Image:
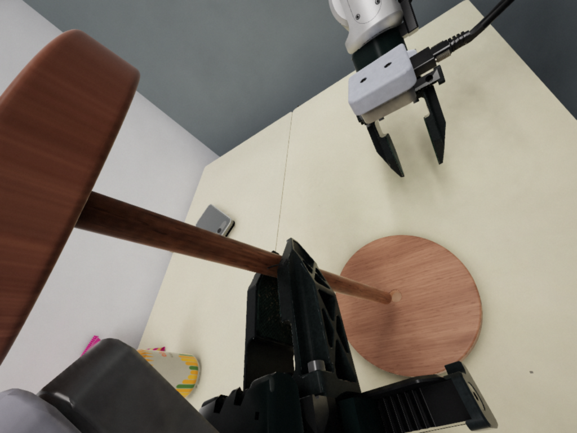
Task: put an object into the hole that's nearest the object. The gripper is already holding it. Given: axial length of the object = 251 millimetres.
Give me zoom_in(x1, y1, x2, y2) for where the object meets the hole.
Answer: zoom_in(320, 250, 420, 350)
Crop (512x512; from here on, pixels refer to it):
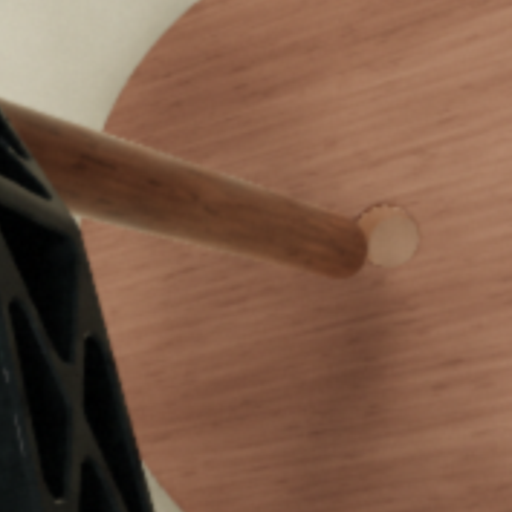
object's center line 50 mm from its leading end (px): [213, 210]
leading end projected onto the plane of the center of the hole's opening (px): [395, 288]
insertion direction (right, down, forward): [0.61, 0.47, 0.64]
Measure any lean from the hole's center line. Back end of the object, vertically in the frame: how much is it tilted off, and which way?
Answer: 7°, down
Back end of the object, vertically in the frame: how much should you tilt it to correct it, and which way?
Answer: 7°, up
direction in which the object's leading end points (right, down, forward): [0.66, 0.34, 0.67]
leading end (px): [336, 246]
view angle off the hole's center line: 21°
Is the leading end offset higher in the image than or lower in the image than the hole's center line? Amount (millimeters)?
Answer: lower, 10.9 mm
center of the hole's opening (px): [385, 234]
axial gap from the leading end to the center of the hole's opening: 35.7 mm
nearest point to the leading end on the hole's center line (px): [326, 188]
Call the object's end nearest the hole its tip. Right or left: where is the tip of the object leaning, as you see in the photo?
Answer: right
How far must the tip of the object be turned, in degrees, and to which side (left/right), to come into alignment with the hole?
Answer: 5 degrees, left
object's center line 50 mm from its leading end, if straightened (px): [229, 169]
